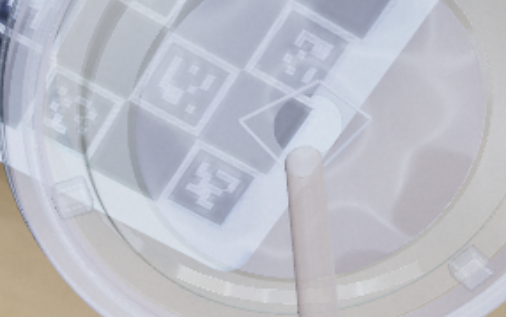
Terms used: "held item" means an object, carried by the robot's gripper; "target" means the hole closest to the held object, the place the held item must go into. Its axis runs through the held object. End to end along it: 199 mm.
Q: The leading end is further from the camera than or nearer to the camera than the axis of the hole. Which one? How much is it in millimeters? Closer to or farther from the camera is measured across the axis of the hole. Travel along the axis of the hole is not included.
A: 3 mm nearer

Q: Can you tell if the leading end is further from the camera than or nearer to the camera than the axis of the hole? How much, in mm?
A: 3 mm nearer

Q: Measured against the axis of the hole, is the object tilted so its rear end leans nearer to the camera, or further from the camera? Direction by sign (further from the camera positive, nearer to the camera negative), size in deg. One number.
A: +8
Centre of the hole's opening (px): (301, 134)
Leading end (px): (303, 161)
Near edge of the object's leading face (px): (301, 145)

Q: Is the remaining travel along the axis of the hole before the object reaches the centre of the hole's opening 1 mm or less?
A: No
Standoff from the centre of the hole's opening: 13 mm
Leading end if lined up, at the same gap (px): (306, 178)
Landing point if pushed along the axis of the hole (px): (298, 118)
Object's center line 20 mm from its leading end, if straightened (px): (312, 232)
